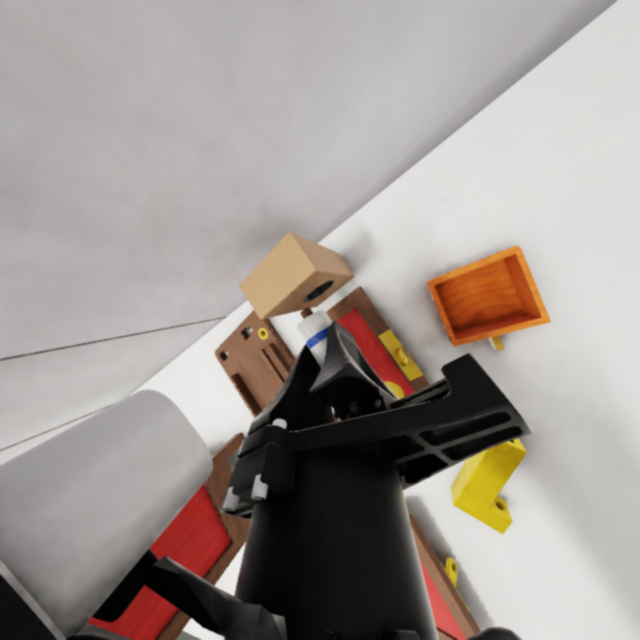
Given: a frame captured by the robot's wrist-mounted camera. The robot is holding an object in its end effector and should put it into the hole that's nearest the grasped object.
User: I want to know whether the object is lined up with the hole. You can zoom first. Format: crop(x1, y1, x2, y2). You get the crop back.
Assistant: crop(260, 250, 360, 350)
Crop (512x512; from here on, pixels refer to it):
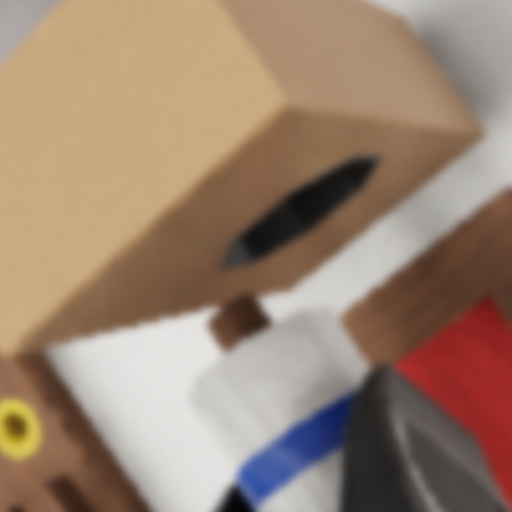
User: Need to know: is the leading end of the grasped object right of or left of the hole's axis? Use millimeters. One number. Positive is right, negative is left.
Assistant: -17.3
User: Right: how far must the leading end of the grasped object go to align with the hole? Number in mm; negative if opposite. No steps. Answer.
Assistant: 17.3
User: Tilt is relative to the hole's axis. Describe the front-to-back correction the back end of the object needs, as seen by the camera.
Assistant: Leaning away from the camera
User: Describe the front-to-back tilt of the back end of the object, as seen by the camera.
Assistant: Leaning toward the camera
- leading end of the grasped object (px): [230, 309]
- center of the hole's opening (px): [301, 213]
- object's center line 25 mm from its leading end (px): [317, 447]
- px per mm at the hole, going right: 6.5
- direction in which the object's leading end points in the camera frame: [-0.53, -0.83, 0.18]
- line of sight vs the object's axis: 75°
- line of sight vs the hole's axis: 77°
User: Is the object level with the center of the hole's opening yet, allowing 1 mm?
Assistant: no
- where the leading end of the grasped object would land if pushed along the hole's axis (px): [207, 276]
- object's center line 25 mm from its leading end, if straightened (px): [321, 446]
